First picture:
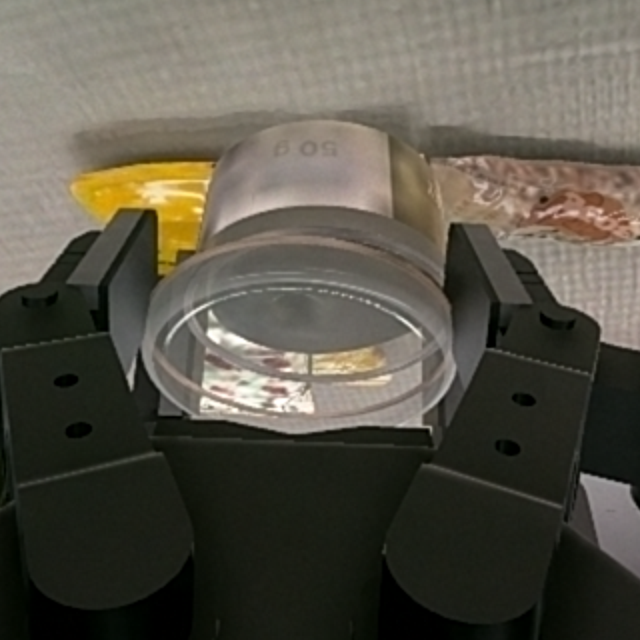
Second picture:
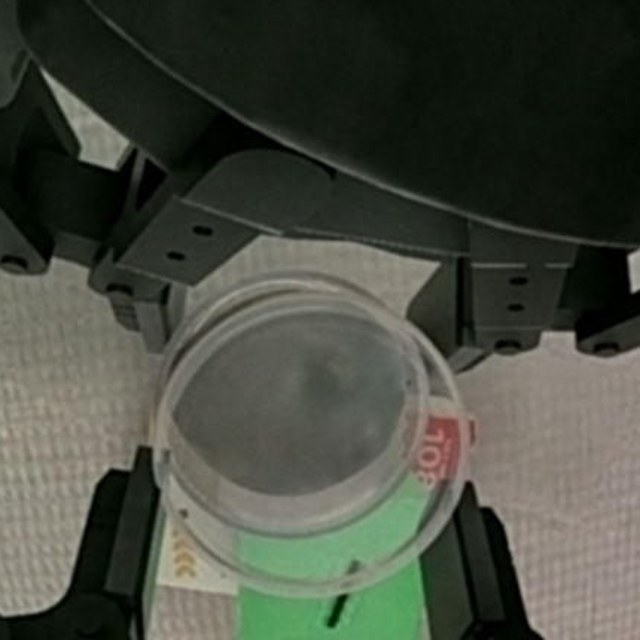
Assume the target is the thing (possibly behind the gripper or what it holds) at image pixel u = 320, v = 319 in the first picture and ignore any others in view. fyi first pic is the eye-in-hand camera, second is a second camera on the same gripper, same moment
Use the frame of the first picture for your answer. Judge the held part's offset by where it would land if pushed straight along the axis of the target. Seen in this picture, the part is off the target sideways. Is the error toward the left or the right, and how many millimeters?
Toward the left, 4.1 mm
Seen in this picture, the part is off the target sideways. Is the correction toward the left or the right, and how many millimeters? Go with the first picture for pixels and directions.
Toward the right, 4.1 mm
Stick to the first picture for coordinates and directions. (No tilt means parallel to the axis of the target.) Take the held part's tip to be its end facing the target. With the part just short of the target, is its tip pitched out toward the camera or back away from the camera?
Back away from the camera
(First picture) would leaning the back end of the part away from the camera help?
yes
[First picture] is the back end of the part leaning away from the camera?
no
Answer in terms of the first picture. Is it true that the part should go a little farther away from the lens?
Yes
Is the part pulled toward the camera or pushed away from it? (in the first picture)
pulled
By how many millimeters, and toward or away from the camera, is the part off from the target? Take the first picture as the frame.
5.5 mm toward the camera.
